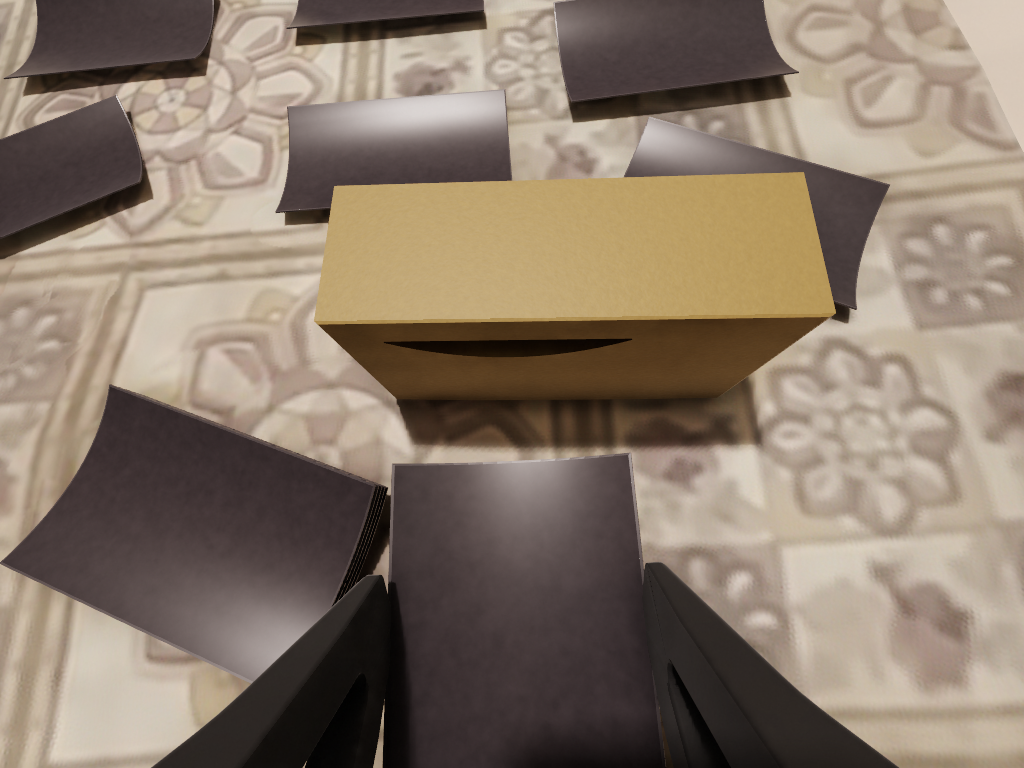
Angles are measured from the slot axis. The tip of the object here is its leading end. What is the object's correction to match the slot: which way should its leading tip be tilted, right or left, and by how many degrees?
Right, 3 degrees
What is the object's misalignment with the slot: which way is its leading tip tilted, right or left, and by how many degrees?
Left, 3 degrees
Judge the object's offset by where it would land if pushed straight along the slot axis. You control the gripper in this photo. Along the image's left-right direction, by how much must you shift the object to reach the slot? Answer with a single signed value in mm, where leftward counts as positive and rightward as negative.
+1.0 mm
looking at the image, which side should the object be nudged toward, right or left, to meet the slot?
left
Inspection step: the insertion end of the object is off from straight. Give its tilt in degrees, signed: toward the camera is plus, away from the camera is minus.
2°
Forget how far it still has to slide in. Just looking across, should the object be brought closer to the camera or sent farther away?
closer
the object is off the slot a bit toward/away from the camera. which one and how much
away, 1.6 mm
